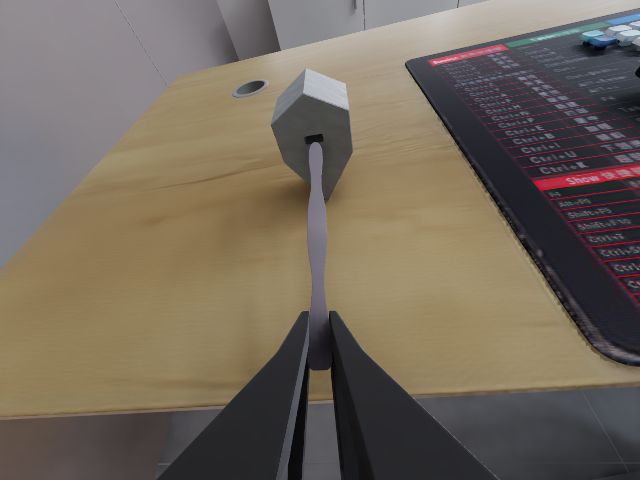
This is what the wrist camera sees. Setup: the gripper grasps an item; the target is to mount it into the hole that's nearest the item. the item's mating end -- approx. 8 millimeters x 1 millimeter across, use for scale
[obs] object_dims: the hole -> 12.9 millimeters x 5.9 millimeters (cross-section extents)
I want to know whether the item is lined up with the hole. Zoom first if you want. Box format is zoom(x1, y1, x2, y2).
zoom(260, 70, 370, 180)
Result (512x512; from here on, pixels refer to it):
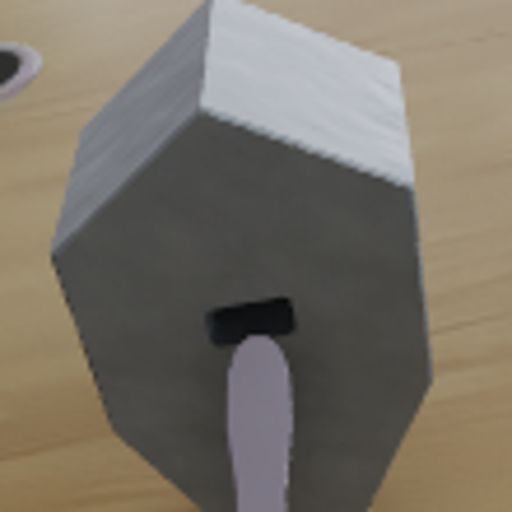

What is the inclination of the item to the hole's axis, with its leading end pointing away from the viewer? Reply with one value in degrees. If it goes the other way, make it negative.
-11

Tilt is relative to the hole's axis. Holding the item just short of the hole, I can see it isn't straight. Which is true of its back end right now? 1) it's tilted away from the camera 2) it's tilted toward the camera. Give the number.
1

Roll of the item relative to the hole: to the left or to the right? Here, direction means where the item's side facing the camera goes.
right

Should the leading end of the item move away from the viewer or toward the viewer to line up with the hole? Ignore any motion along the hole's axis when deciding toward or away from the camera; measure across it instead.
away
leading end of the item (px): [257, 337]
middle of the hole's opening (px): [250, 322]
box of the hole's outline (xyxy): [201, 295, 298, 348]
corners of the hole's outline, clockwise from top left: [201, 311], [290, 295], [298, 333], [211, 348]
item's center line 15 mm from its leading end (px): [259, 425]
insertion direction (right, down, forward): [0.01, -0.79, 0.61]
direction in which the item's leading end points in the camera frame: [-0.02, -0.90, 0.44]
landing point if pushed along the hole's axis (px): [259, 261]
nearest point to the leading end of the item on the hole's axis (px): [247, 398]
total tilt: 12°
